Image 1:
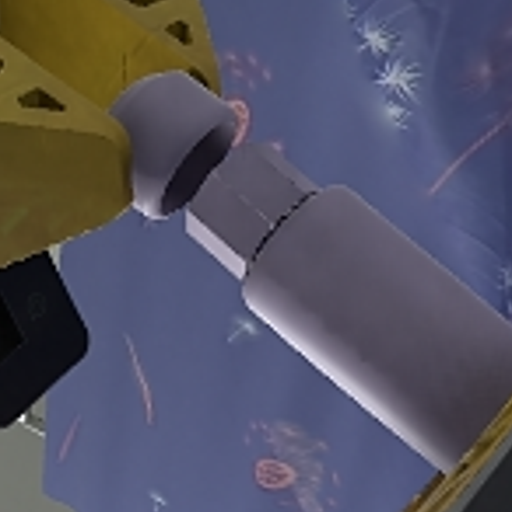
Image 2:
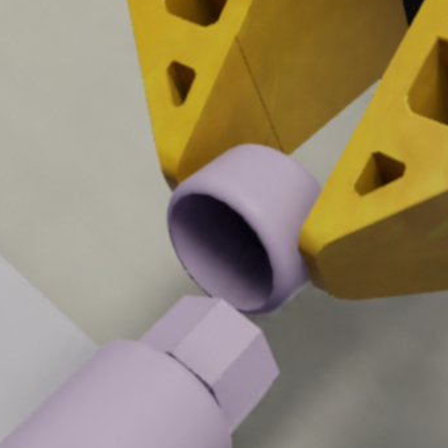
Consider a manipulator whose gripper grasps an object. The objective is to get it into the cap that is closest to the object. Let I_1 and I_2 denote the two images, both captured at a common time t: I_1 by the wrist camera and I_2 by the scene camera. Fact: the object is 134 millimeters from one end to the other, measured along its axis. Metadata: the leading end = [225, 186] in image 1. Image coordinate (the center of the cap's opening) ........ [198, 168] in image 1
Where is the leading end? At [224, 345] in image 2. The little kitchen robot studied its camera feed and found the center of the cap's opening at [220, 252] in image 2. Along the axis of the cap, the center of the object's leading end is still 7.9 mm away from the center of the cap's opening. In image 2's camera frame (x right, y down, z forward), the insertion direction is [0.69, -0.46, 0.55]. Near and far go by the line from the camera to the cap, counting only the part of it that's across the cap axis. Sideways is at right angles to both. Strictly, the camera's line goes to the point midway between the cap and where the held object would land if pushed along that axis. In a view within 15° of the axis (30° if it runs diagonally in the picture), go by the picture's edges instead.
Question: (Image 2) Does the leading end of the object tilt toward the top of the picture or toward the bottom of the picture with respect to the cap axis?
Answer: Up
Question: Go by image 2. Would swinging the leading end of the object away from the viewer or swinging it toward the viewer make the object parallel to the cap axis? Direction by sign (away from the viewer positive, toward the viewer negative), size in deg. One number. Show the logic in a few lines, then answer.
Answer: If it were straight, the object would be seen about 58° from end-on
It's seen about 55° from end-on
Its rear end leans 58 - 55 = 3° toward the viewer, so its leading end points away from the viewer
Answer: -3
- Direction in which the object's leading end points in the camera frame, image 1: [-0.77, -0.64, 0.06]
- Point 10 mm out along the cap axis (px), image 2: [170, 291]
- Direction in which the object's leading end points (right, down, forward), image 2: [0.61, -0.51, 0.61]
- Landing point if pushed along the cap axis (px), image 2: [262, 313]
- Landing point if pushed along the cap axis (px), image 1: [184, 154]
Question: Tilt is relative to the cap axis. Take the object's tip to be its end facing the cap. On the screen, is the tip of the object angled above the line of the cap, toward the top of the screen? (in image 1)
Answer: Yes
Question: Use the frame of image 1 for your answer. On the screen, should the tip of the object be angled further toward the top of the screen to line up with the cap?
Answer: No
